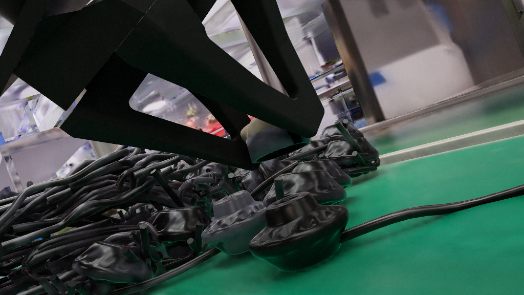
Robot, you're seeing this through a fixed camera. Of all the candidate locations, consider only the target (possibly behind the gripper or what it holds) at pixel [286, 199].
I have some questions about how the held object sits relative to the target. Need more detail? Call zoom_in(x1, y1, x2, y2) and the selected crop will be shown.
zoom_in(240, 80, 370, 210)
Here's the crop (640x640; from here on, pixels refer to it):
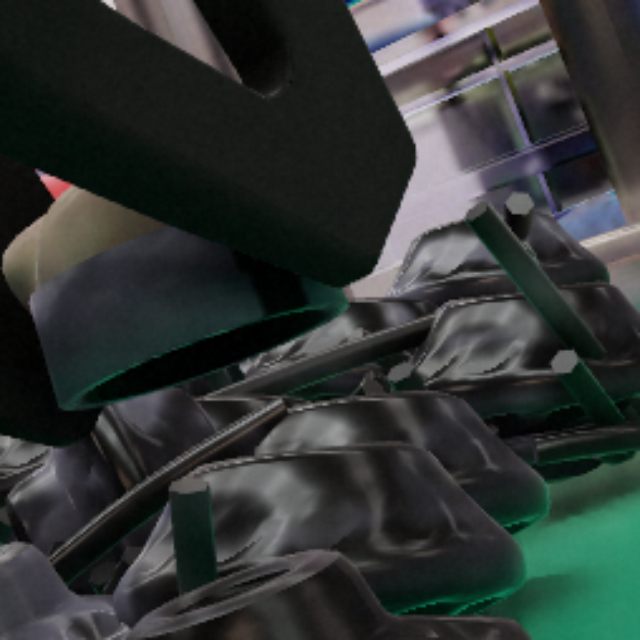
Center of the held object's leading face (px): (204, 356)
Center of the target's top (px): (230, 587)
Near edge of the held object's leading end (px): (199, 336)
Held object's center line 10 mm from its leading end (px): (163, 242)
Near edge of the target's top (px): (234, 602)
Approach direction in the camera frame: [0.37, 0.93, 0.01]
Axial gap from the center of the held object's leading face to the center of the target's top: 17.3 mm
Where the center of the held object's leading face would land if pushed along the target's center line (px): (282, 554)
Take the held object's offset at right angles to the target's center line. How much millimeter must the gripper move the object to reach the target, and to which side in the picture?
4.9 mm to the left
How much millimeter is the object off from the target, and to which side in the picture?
4.9 mm to the right
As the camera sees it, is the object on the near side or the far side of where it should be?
the far side
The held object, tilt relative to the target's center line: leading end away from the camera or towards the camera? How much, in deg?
9.1° towards
